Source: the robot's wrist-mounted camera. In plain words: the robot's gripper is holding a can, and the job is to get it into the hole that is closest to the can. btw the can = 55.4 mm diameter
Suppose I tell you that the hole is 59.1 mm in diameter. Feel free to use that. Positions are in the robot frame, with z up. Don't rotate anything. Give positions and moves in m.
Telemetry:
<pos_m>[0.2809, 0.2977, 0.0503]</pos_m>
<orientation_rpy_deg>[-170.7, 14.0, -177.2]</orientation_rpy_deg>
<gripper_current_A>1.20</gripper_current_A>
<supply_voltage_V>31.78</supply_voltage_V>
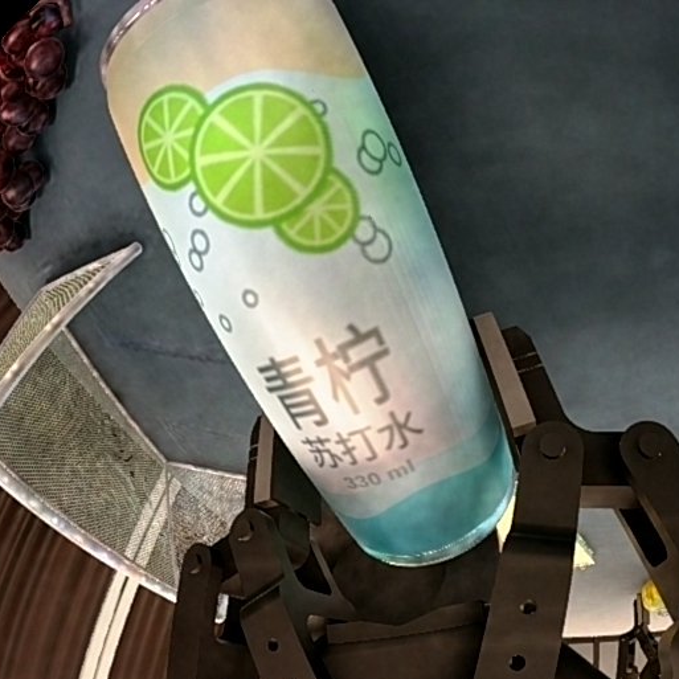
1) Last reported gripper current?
1.20 A
